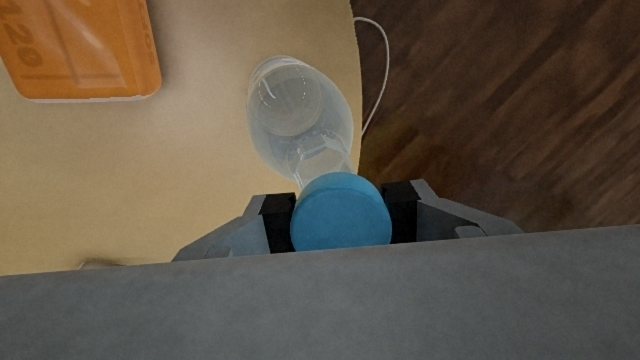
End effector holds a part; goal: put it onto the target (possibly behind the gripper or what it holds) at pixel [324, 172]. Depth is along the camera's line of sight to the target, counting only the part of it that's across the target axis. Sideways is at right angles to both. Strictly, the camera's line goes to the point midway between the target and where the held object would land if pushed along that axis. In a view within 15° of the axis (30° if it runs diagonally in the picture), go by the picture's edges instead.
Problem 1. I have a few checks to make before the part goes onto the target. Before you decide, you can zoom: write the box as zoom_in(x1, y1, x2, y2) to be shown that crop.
zoom_in(250, 80, 430, 260)
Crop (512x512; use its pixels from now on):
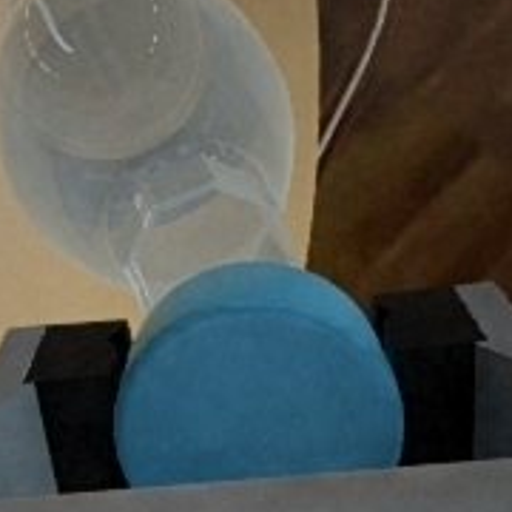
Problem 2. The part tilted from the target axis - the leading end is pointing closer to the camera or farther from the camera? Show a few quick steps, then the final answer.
Leading end at [254, 379]
10 mm back along its center line: [256, 416]
If it were straight, that would be at [277, 426]
The difference has a component of 16.1 px closer to the camera
At about 7.15 px/mm, that's 16.1 / 7.15 = 2.3 mm
Its rear end leans asin(2.3 / 10) = 13° that way, so its leading end points farther from the camera
Answer: Farther
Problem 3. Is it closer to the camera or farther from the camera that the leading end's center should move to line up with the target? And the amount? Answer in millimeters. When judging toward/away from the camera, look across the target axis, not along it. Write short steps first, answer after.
Leading end at [254, 379], target at [212, 264]
Gap along the axis ≈ 23.7 mm
Pushed straight on, it lands at [212, 294]
Its miss has a component of 27.0 px farther from the camera
Scale that way ≈ 6.04 px/mm
Offset = 27.0 / 6.04 = 4.5 mm
Answer: Closer, 4.5 mm
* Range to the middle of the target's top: 12.1 cm
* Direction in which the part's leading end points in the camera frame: [0.04, -0.31, 0.95]
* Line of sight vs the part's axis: 24 deg
